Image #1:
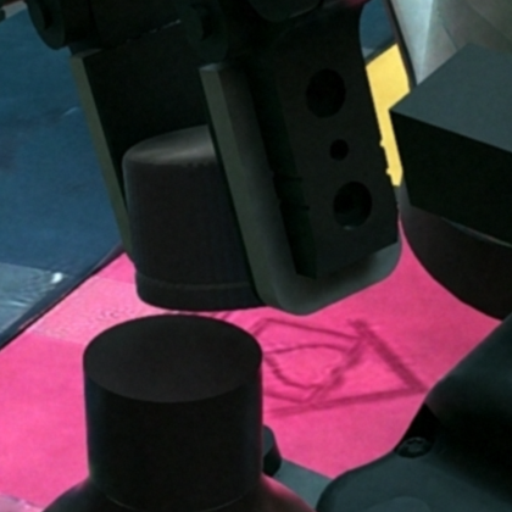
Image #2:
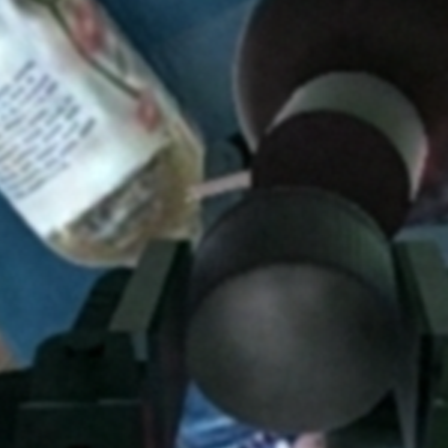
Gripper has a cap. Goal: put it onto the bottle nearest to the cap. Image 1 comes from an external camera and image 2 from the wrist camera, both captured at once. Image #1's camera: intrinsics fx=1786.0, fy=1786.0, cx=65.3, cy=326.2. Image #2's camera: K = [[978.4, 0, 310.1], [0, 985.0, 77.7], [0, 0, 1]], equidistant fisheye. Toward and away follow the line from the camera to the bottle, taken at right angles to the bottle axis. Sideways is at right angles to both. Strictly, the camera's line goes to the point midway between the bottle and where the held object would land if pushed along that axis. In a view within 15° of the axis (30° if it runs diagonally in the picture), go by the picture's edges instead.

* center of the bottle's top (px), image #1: (172, 355)
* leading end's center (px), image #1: (244, 285)
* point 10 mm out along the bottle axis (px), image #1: (170, 298)
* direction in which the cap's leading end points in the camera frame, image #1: [0.14, 0.96, 0.26]
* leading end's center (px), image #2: (292, 273)
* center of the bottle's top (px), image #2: (329, 188)
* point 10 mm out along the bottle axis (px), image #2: (315, 214)
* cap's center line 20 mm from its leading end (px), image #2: (292, 345)
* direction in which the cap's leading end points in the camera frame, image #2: [-0.01, -0.35, 0.94]
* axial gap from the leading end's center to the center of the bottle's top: 10 mm
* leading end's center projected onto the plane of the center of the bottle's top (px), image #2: (308, 244)
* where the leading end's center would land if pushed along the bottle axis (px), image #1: (245, 345)

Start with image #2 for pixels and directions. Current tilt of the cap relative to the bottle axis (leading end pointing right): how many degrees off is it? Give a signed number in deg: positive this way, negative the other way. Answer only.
-14

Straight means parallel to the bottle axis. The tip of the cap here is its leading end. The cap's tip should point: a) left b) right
b

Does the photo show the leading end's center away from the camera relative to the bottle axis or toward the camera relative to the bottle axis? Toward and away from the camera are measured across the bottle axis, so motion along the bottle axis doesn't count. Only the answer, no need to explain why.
away

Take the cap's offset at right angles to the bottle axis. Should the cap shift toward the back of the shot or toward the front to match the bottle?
Toward the front
